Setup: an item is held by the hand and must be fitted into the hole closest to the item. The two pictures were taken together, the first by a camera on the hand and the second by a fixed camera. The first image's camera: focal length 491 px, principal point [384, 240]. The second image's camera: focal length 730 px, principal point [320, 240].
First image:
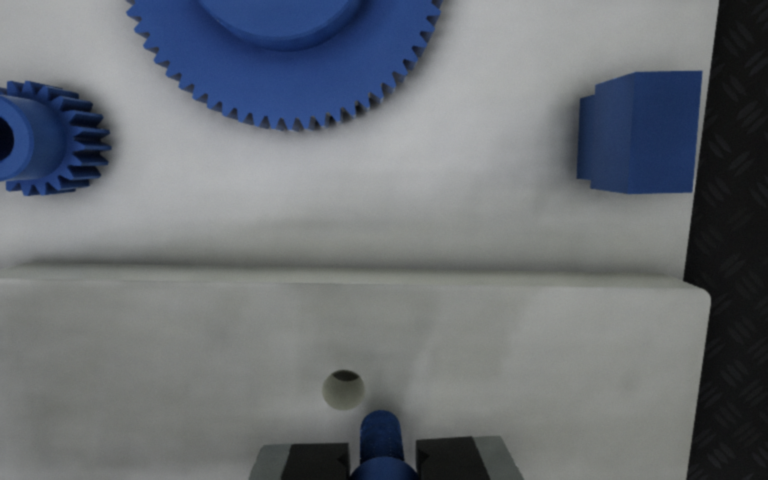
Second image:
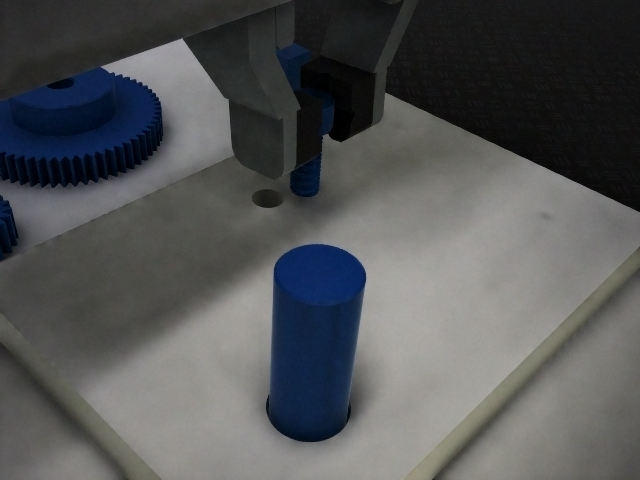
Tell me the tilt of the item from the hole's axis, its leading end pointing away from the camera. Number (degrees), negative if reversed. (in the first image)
0.6
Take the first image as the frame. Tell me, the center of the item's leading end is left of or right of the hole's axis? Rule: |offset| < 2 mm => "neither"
Right
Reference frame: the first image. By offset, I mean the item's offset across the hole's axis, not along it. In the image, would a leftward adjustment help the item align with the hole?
Yes
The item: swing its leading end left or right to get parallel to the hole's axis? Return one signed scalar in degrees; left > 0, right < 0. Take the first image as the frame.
-0.5
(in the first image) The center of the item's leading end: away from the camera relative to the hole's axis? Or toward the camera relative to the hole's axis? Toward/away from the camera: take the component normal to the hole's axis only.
Away
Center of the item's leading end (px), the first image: [380, 427]
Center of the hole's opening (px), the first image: [343, 390]
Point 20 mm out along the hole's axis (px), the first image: [337, 446]
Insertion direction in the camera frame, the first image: [-0.03, -0.17, 0.99]
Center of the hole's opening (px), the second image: [267, 198]
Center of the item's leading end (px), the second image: [304, 189]
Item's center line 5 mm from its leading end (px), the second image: [305, 173]
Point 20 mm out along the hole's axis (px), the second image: [269, 135]
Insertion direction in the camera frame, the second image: [-0.07, 0.78, 0.62]
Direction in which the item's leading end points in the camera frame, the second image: [-0.06, 0.79, 0.61]
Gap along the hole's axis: 2.9 mm
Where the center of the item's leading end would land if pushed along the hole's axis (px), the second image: [303, 197]
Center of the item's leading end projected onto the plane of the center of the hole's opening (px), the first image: [379, 419]
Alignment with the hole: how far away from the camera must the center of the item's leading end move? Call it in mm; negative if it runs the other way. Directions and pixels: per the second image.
-1.0
